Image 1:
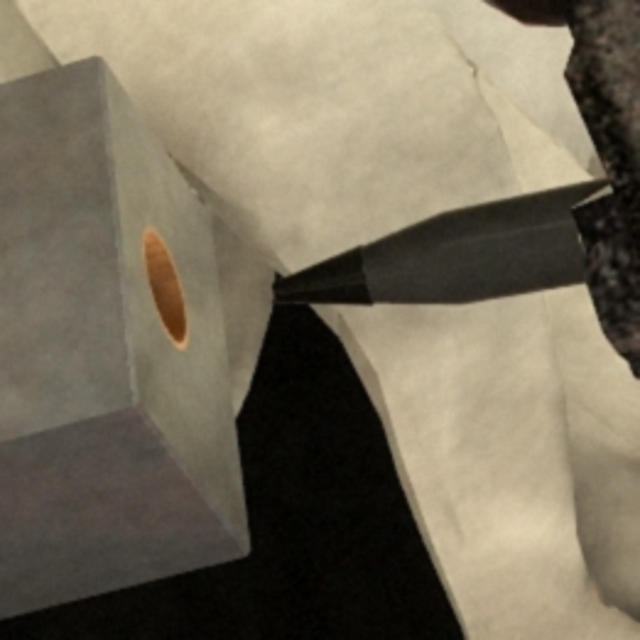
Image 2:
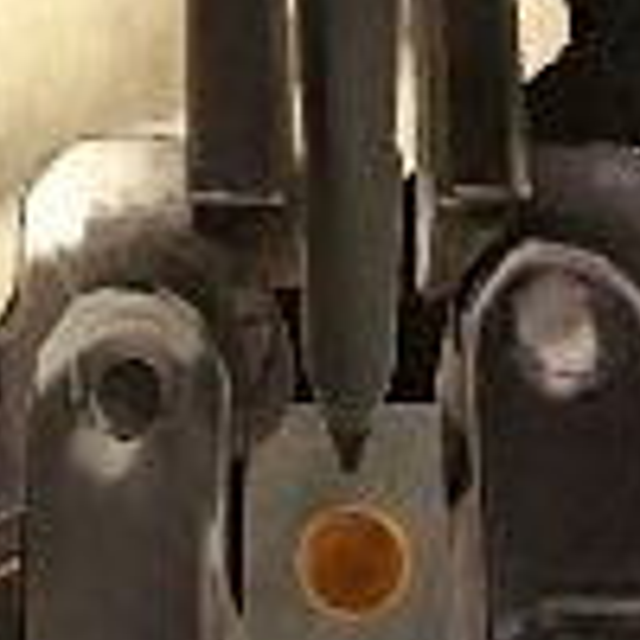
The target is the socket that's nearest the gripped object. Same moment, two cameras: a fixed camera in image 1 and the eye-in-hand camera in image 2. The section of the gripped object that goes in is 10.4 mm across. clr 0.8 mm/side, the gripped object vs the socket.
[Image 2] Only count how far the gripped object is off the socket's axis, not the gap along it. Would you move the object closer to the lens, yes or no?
Yes
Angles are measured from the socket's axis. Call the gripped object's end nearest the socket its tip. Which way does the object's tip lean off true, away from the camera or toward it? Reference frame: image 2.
Toward
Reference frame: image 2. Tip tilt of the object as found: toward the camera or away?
As found, the tip is tilted 8° toward the camera.
